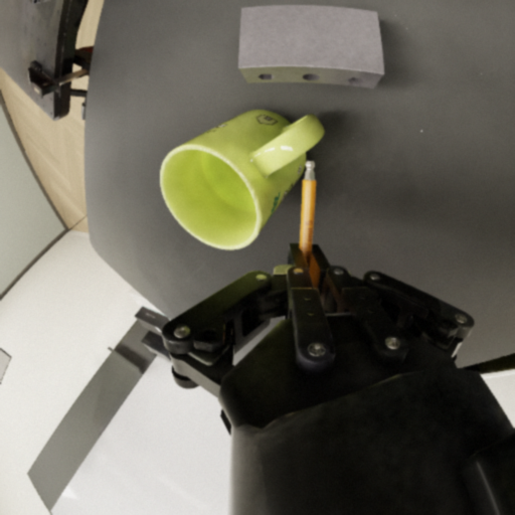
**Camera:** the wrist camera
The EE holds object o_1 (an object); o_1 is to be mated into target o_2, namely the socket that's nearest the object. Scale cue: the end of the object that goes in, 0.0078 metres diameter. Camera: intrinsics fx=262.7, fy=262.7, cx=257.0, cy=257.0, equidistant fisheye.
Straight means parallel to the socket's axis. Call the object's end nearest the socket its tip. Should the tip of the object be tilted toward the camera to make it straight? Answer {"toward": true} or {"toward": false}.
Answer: {"toward": false}

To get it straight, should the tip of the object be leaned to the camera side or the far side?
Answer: Lean it 6° to the far side.
